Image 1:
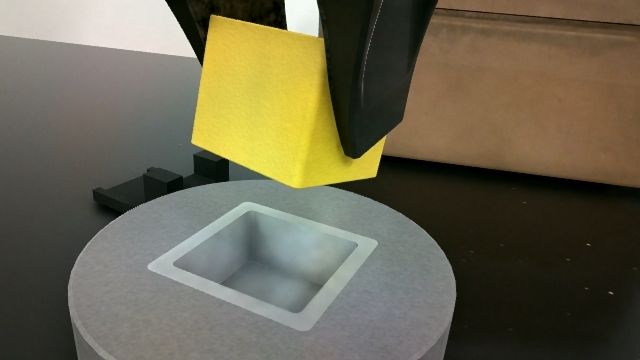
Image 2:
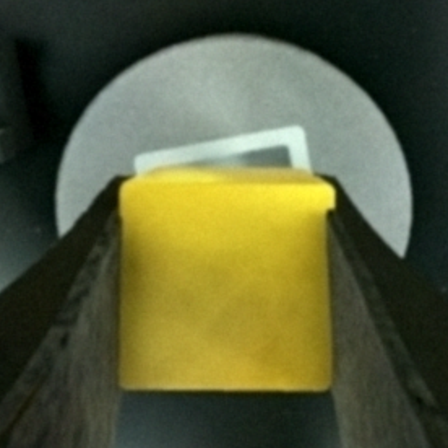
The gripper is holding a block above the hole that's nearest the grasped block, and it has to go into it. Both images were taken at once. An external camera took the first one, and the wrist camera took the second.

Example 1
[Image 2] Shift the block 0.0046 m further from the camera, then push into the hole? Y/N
No. Swing the block's rear end 12 degrees further from the camera, pivoting on its leading end. Twist it 12 degrees anticlockwise, as seen from its rear end. Then make that move, and guide it straight in.
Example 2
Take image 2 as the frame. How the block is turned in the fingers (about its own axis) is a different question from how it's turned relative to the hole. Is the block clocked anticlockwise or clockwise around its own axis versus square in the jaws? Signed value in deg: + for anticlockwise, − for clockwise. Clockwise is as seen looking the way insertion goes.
-1
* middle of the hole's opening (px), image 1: (270, 253)
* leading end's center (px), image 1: (286, 160)
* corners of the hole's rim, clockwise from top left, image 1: (169, 264), (250, 209), (360, 243), (298, 315)
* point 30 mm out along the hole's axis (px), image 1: (273, 149)
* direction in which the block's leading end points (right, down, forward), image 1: [-0.21, 0.94, 0.25]
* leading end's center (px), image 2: (230, 243)
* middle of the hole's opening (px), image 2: (233, 218)
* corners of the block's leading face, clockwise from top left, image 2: (152, 166), (310, 168), (307, 320), (150, 319)
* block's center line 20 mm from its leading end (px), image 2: (227, 267)
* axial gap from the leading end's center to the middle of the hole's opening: 0.0259 m
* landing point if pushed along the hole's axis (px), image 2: (234, 202)
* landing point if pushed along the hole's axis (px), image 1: (282, 247)
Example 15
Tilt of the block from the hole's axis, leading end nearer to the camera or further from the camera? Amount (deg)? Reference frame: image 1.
8 degrees nearer
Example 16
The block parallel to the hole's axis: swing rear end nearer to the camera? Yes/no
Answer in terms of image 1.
yes
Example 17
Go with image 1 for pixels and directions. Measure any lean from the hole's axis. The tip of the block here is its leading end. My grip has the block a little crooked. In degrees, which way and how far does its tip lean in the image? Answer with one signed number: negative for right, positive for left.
9°
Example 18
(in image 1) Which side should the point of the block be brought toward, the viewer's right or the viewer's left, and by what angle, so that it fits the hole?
The viewer's right, 9°
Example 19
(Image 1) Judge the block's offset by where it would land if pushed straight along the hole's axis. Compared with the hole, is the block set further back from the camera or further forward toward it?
Further back
